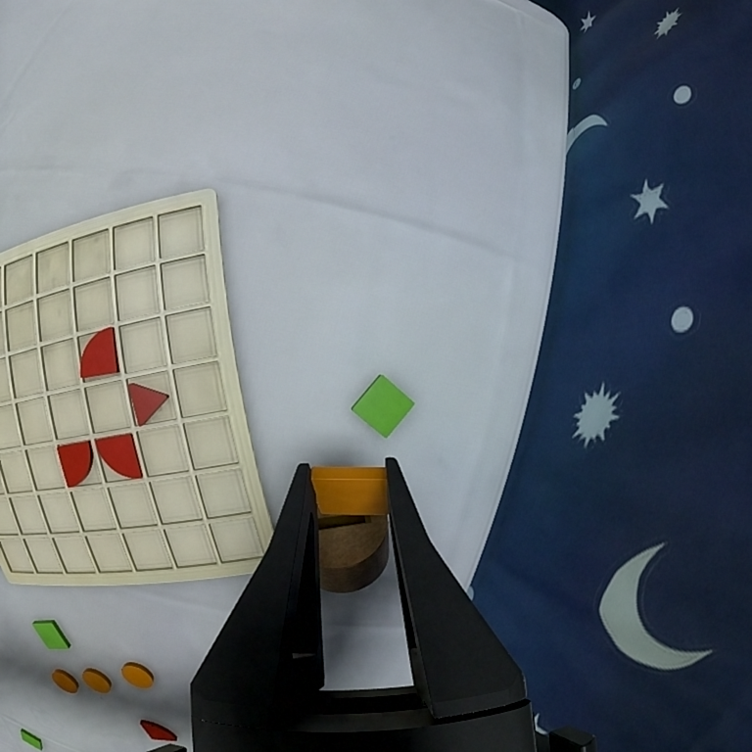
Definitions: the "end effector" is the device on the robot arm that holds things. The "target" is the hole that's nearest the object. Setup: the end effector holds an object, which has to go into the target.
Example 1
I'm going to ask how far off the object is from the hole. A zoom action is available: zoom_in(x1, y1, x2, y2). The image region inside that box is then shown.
zoom_in(230, 410, 430, 610)
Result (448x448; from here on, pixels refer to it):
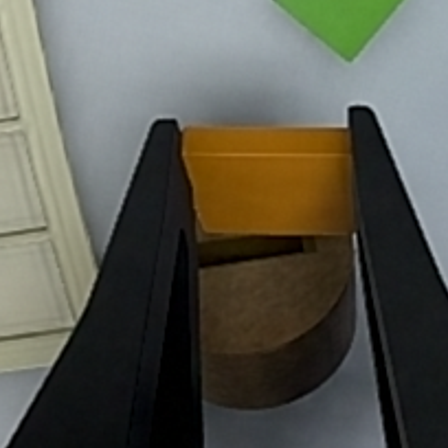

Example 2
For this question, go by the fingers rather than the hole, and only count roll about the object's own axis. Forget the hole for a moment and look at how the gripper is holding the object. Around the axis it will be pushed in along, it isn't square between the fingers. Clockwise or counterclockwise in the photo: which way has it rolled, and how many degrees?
clockwise, 5 degrees

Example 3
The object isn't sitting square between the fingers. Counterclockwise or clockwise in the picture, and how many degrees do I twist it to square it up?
Counterclockwise, 5°

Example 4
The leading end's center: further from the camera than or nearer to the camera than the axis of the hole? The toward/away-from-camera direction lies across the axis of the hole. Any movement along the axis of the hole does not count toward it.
nearer

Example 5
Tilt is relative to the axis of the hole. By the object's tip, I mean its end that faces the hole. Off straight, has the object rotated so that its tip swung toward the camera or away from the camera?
Away from the camera

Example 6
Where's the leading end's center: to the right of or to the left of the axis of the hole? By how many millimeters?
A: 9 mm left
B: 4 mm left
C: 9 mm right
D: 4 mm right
C

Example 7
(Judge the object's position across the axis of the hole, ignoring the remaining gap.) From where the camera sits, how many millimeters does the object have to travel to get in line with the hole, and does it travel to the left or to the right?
9 mm, to the left

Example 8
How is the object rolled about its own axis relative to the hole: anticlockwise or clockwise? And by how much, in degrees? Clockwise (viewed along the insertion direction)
clockwise, 12 degrees

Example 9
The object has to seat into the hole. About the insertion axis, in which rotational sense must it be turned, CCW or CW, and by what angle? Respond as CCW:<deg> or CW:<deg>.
CCW:12

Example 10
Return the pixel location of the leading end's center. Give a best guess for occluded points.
[280, 221]

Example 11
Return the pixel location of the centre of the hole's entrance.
[236, 250]

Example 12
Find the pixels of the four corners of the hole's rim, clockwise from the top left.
[170, 247], [299, 228], [304, 251], [172, 271]

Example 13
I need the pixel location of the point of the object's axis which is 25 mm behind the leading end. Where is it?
[266, 143]

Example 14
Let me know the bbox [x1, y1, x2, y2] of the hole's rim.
[170, 228, 304, 271]

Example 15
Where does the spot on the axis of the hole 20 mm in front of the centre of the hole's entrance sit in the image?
[223, 194]

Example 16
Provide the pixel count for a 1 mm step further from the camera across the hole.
4.2

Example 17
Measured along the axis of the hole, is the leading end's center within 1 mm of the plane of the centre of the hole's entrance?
no

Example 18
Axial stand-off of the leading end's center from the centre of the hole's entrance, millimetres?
27 mm

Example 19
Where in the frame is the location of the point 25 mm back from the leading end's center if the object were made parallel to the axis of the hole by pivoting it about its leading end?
[267, 129]

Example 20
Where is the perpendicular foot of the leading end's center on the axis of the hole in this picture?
[218, 172]

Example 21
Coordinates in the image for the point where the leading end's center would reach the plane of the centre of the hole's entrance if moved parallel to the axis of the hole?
[292, 295]
